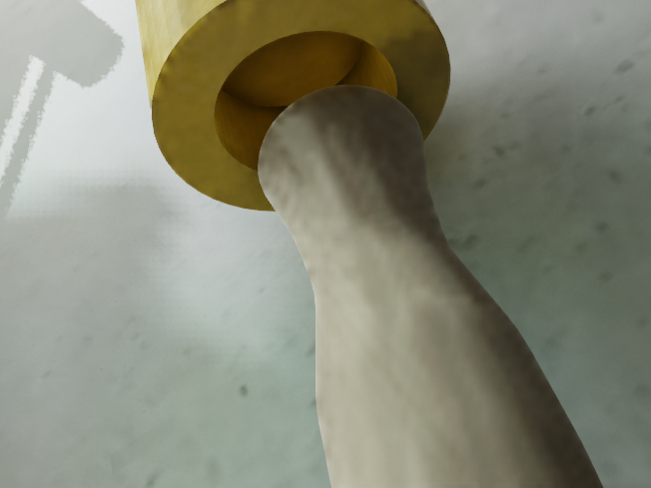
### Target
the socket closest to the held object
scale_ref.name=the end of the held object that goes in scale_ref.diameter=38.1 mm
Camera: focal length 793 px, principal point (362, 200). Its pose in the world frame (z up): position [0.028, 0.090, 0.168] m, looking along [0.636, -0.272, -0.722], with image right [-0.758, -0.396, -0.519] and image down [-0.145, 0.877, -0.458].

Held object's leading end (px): (336, 144)
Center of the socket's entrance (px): (307, 109)
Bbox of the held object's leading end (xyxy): [261, 80, 407, 200]
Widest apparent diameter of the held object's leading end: 150 px
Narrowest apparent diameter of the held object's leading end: 114 px
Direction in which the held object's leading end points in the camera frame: [-0.25, -0.66, 0.71]
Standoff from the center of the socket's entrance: 7.1 mm
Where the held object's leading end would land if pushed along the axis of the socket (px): (328, 124)
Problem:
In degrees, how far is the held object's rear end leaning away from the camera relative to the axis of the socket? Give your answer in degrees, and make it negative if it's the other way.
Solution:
-5
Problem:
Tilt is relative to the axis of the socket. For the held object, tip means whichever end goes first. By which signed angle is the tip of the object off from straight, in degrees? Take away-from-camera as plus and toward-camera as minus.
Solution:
+5°
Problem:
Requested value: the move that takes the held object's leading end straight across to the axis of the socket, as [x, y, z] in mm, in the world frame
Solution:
[0.7, 0.7, 7.4]
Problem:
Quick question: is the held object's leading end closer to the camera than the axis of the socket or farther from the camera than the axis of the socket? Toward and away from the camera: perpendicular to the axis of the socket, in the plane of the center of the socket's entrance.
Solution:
Farther
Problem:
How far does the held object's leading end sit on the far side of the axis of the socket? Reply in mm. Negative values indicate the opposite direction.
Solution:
6.6
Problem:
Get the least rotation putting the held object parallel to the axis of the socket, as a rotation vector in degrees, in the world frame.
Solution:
[-3, -3, -2]
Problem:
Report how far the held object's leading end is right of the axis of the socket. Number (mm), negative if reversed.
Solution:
3.5
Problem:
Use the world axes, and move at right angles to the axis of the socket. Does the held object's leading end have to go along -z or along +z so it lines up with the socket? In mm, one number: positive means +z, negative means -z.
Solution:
7.4
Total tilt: 5°
